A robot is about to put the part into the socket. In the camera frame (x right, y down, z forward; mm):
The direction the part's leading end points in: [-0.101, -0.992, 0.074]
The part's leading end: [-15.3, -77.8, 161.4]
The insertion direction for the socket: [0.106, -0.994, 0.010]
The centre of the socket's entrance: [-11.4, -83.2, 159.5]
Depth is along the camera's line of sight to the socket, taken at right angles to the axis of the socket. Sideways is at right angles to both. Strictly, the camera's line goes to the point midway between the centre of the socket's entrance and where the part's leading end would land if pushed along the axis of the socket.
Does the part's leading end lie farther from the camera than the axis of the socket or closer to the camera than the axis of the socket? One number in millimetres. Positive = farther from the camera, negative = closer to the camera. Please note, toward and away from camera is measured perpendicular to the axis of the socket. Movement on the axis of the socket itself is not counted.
+2.4
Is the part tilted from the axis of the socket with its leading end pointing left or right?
left
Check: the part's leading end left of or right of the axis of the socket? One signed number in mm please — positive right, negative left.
-3.0
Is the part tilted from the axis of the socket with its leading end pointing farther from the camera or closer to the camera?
farther
